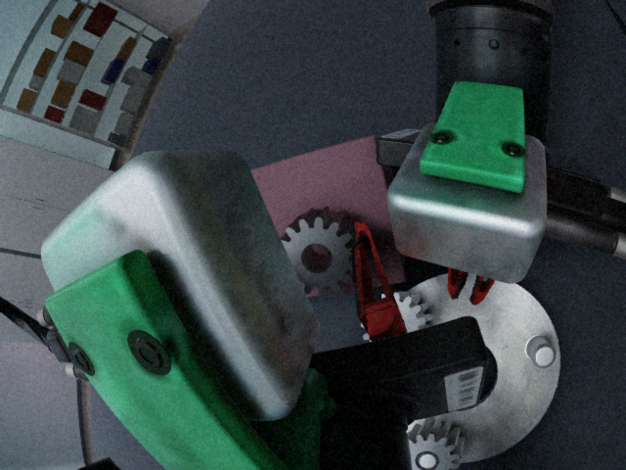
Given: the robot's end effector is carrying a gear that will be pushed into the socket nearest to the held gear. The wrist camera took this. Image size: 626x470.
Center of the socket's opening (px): [321, 244]
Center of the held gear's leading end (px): [324, 242]
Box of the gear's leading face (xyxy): [289, 206, 361, 276]
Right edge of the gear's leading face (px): [361, 242]
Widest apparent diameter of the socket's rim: 73 px
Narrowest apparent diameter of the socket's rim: 69 px
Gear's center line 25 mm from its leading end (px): [316, 258]
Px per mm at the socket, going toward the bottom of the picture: 1.7
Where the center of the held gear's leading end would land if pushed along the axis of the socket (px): [327, 241]
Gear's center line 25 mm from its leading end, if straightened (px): [312, 246]

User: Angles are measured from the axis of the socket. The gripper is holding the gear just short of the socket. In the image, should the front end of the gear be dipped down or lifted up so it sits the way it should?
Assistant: down

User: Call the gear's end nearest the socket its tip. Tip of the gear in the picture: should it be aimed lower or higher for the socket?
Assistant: lower

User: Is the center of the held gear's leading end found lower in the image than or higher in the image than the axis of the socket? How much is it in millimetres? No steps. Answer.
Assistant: Higher, 2.0 mm

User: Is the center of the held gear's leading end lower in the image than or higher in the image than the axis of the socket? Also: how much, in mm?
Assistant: Higher, 2.0 mm

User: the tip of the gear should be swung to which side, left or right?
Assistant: right

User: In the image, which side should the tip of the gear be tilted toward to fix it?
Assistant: Right
